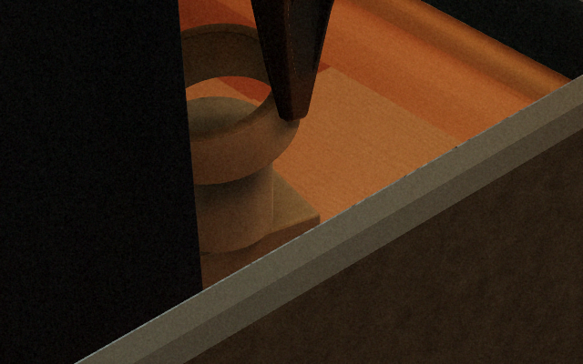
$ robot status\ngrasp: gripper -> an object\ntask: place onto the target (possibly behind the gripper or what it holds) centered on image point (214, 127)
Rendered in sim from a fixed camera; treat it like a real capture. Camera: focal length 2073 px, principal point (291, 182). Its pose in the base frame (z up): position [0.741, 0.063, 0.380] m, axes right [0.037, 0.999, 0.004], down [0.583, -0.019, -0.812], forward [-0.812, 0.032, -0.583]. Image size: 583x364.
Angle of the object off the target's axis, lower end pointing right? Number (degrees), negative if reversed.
+11
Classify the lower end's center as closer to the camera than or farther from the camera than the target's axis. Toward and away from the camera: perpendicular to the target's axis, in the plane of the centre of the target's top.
closer
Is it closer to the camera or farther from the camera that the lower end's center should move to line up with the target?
farther
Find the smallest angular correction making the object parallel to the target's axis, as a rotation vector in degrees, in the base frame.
[-11, -11, 0]
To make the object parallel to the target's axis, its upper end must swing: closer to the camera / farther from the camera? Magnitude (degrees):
farther, 11°
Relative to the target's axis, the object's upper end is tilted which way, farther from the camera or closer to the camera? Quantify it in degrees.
closer, 11°
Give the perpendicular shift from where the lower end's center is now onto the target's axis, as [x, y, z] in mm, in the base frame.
[-6.7, -1.3, 0.0]
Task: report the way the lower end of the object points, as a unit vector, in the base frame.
[-0.18, 0.18, -0.97]
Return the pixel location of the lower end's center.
(219, 124)
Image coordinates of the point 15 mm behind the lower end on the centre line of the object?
(207, 80)
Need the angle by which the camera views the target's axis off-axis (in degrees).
56°
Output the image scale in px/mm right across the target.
4.0
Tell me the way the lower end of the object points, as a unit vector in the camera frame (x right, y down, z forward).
[0.17, 0.67, 0.72]
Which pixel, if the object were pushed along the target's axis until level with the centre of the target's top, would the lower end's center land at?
(220, 142)
